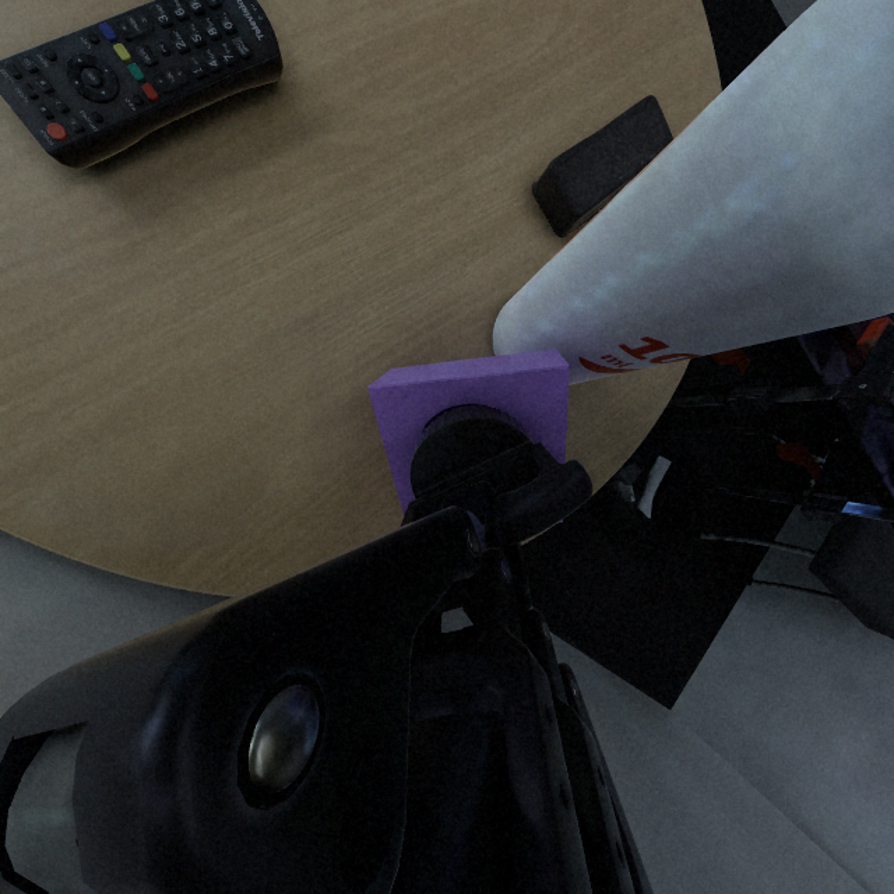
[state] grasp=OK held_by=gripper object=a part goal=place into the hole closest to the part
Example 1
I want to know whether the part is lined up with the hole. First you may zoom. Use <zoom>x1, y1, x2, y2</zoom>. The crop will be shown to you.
<zoom>370, 270, 610, 510</zoom>
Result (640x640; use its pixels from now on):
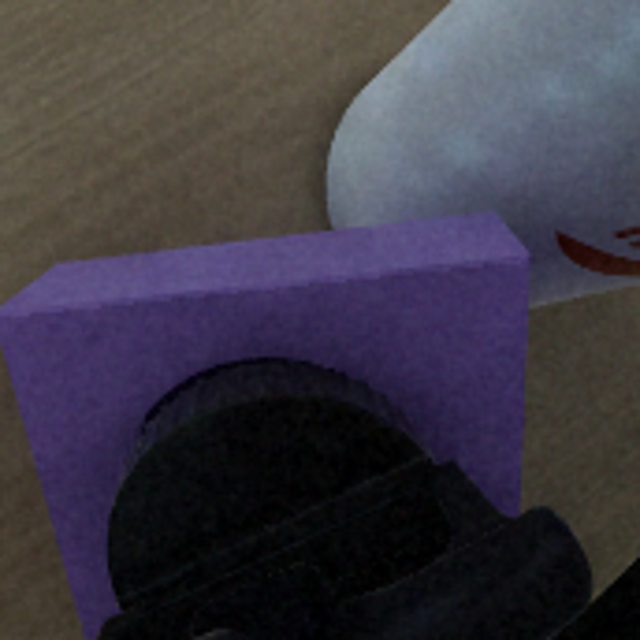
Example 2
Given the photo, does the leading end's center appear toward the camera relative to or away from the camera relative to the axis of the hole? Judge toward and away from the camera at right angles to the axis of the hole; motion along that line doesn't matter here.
toward
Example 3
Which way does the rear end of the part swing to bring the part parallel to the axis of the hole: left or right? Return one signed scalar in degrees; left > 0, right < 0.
6
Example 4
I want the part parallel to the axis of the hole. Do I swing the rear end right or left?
left
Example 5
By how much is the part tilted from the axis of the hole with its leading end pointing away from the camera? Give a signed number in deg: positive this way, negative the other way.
4
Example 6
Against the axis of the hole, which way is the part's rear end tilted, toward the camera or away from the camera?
toward
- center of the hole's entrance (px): (272,505)
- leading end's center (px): (277,511)
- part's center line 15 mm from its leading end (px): (279,547)
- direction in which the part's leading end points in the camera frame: [0.05, -0.43, 0.90]
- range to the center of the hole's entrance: 17.5 cm
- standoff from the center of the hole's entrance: 5.8 mm
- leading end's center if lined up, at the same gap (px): (269,519)
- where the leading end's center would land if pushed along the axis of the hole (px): (279,498)
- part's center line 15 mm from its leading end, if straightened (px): (270,551)
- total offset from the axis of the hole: 2.5 mm
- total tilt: 8°
